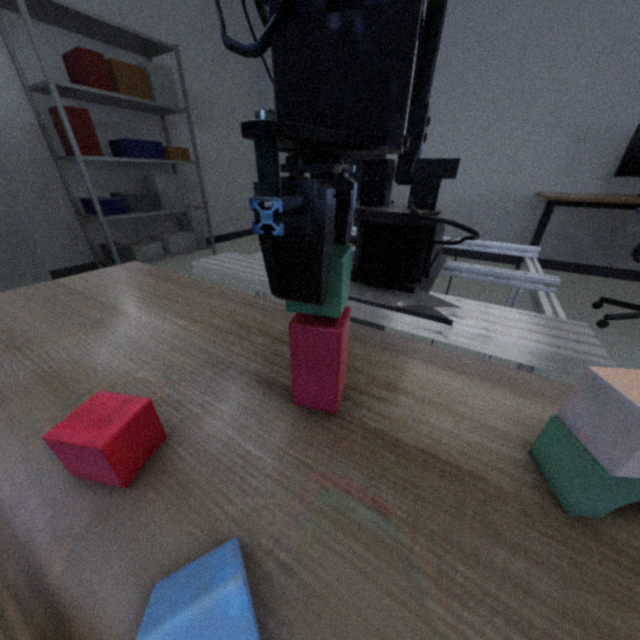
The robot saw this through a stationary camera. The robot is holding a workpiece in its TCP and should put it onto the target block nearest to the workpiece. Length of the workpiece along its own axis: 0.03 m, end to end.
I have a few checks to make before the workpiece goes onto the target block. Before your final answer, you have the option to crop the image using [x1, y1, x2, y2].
[260, 260, 370, 370]
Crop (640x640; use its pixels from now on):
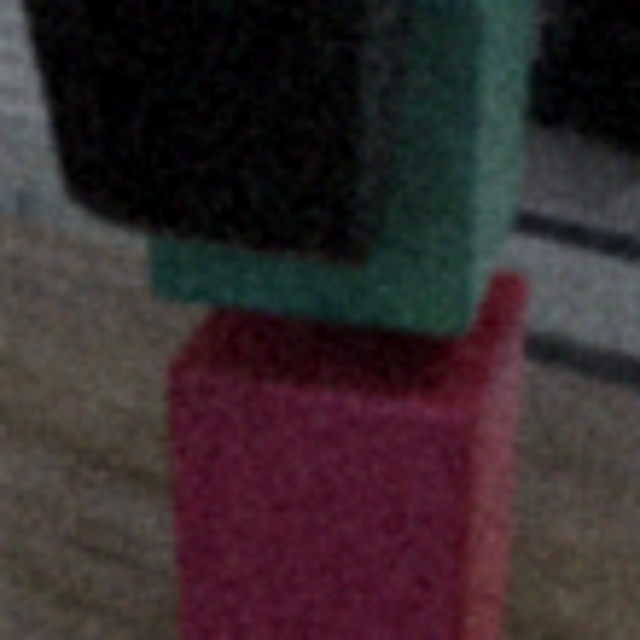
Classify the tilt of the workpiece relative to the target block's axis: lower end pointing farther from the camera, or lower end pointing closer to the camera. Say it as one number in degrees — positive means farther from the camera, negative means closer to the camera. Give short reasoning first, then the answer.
If it were straight, the workpiece would be seen about 64° from end-on
It's seen about 64° from end-on
Its upper end leans 64 - 64 = 0°
Answer: 0
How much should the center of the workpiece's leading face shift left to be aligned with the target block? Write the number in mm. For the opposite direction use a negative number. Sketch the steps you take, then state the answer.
Lower end at (345, 251), target block at (357, 314)
Gap along the axis ≈ 5.7 mm
Pushed straight on, it lands at (344, 303)
Its miss has a component of 12.9 px left
Scale that way ≈ 10.29 px/mm
Offset = 12.9 / 10.29 = 1.3 mm
Answer: -1.3
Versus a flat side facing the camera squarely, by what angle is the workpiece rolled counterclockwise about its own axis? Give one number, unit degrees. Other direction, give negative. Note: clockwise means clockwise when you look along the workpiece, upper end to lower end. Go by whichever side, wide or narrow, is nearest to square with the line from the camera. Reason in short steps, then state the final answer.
Across its lower end, its midline runs from (200, 234) to (496, 269)
Square to the camera, that would run from (192, 250) to (498, 252)
So it's rolled about 14° clockwise
Answer: -14
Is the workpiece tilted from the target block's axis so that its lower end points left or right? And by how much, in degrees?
0°
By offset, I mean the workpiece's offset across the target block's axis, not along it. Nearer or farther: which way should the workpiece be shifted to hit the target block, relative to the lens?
Nearer
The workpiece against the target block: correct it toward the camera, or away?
toward the camera
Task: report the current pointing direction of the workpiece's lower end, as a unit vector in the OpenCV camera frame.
[-0.01, 0.87, 0.50]
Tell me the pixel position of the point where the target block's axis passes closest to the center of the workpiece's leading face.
(358, 262)
